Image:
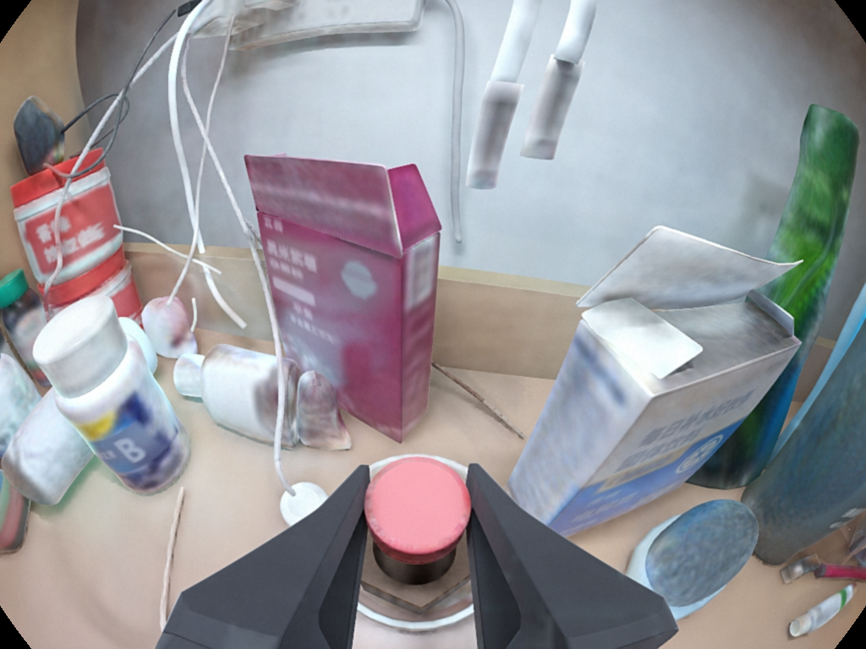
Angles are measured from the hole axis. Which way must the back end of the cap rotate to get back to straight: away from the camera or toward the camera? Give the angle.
Away from the camera, 6°

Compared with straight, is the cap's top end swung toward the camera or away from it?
The top end is swung toward the camera.

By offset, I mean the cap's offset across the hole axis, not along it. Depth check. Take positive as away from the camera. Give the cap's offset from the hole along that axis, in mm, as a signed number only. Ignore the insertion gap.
-1.6

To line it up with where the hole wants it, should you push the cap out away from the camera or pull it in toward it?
Push out
